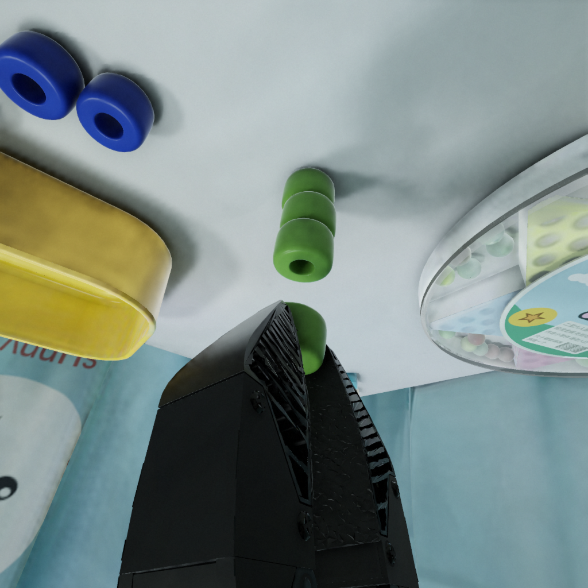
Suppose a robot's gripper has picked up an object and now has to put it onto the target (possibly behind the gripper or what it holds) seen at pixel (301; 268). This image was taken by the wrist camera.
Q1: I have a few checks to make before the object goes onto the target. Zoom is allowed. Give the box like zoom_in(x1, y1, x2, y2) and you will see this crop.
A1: zoom_in(220, 240, 340, 360)
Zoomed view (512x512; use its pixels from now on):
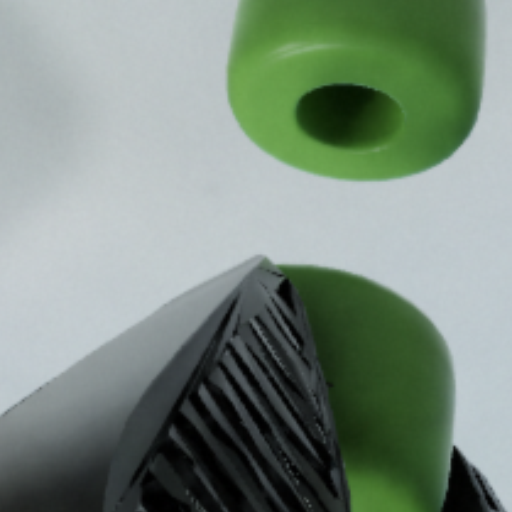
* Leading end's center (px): (316, 341)
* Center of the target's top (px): (350, 119)
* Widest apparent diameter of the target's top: 242 px
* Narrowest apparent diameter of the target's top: 143 px
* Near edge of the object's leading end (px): (327, 258)
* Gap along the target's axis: 26.5 mm
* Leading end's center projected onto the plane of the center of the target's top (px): (342, 120)

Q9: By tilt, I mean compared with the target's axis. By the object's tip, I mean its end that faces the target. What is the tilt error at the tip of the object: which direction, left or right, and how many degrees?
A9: Right, 3.0°

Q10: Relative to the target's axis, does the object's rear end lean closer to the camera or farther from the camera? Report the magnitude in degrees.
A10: Closer, 7.7 degrees

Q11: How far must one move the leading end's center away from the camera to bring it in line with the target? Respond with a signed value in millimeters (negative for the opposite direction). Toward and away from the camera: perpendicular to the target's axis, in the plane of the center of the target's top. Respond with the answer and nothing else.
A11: -0.4
